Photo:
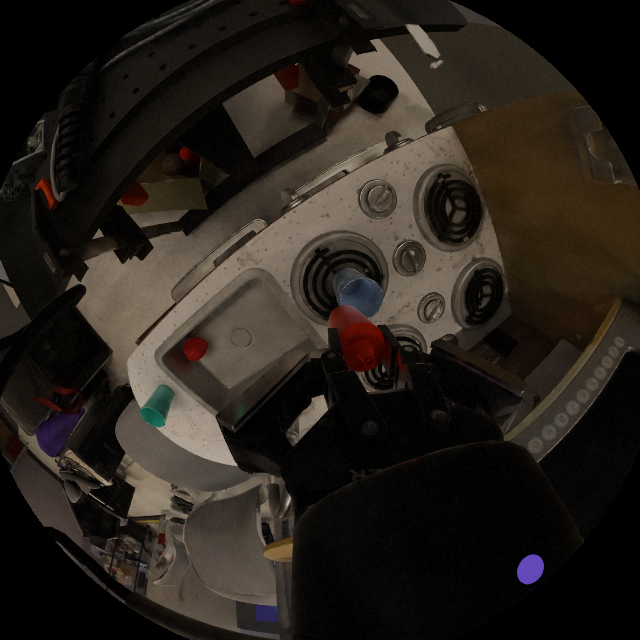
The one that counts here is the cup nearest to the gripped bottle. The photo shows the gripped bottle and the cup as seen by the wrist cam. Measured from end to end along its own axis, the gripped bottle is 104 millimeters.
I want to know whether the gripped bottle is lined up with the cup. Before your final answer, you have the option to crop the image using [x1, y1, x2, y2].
[240, 230, 420, 410]
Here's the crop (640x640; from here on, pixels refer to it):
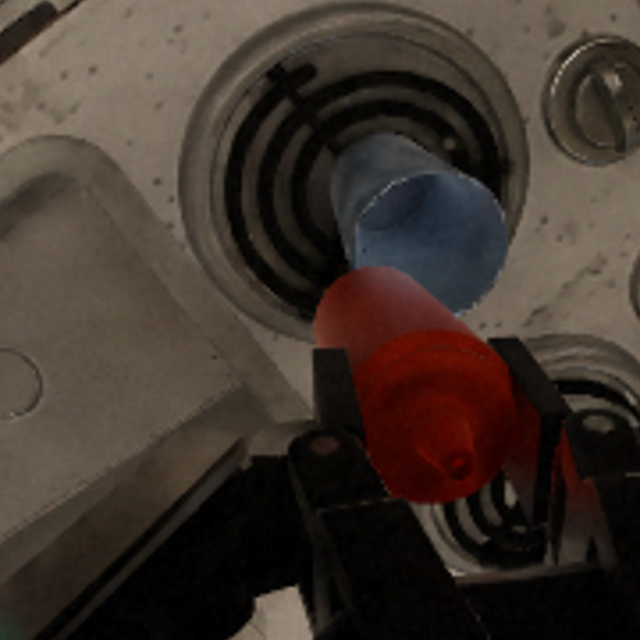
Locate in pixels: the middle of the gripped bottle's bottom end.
(373, 324)
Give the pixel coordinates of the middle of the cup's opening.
(431, 250)
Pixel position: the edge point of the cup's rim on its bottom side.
(426, 322)
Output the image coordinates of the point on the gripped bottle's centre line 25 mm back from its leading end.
(387, 346)
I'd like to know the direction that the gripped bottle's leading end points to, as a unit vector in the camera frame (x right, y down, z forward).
[-0.03, -0.21, 0.98]
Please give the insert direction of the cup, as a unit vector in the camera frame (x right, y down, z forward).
[-0.14, -0.42, 0.90]
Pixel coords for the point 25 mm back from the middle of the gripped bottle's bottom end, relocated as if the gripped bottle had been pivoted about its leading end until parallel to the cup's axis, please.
(396, 367)
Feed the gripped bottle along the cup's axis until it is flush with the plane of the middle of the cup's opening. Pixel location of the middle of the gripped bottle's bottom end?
(362, 303)
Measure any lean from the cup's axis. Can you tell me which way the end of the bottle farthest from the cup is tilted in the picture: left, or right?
Left
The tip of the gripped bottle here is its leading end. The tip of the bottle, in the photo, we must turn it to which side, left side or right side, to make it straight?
left
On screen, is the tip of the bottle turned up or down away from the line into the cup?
down
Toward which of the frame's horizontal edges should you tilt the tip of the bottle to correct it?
Toward the top edge
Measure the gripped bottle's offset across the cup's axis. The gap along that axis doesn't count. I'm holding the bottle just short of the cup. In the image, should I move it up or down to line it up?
up
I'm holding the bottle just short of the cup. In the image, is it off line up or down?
down
